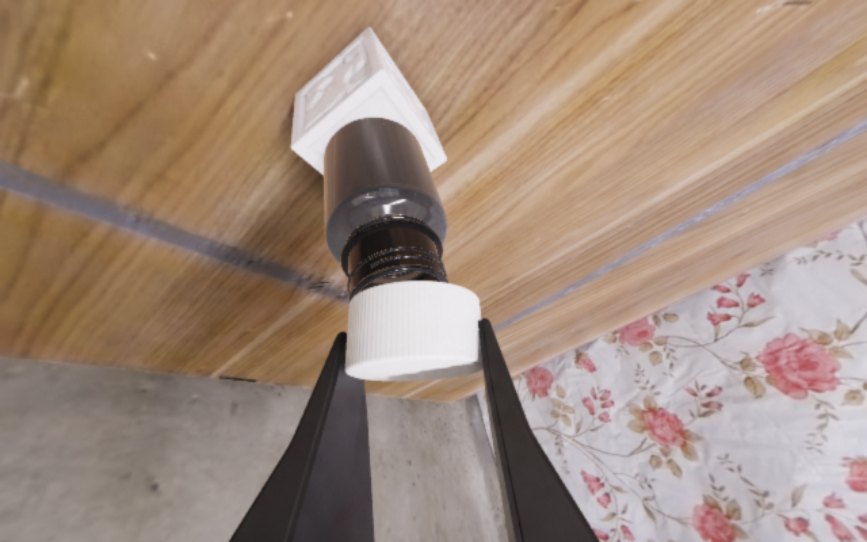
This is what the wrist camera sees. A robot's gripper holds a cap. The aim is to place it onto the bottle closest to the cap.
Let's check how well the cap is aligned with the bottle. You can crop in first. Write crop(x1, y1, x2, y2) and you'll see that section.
crop(280, 180, 560, 460)
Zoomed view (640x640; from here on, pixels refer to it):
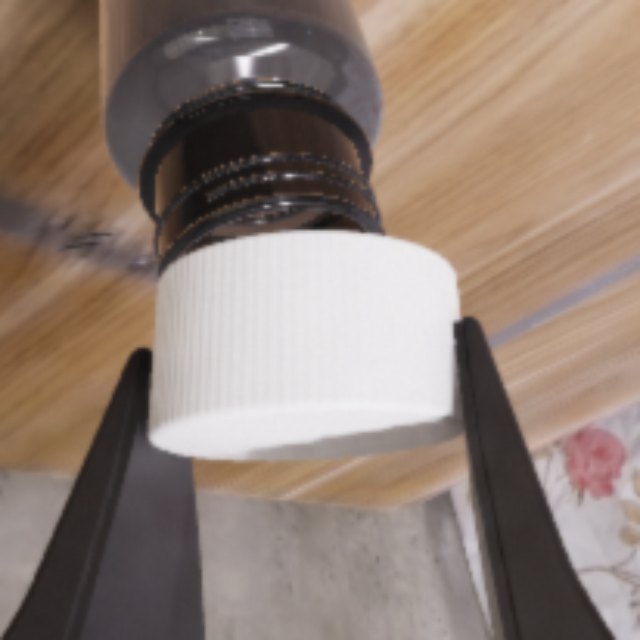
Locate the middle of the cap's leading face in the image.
(308, 289)
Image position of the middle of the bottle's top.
(277, 275)
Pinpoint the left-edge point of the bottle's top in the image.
(160, 300)
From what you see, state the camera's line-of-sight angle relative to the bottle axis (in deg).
58
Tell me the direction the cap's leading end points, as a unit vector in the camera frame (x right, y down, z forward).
[-0.05, -0.90, 0.44]
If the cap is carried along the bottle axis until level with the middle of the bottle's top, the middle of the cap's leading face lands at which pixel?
(297, 236)
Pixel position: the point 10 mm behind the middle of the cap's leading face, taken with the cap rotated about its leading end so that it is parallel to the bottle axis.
(324, 360)
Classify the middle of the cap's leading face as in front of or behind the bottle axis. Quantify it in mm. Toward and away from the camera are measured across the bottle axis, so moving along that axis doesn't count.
8.5 mm in front
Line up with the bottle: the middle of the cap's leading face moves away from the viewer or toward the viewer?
Away
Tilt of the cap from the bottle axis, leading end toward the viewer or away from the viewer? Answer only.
Toward
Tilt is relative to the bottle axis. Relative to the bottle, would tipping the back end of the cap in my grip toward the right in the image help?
Yes
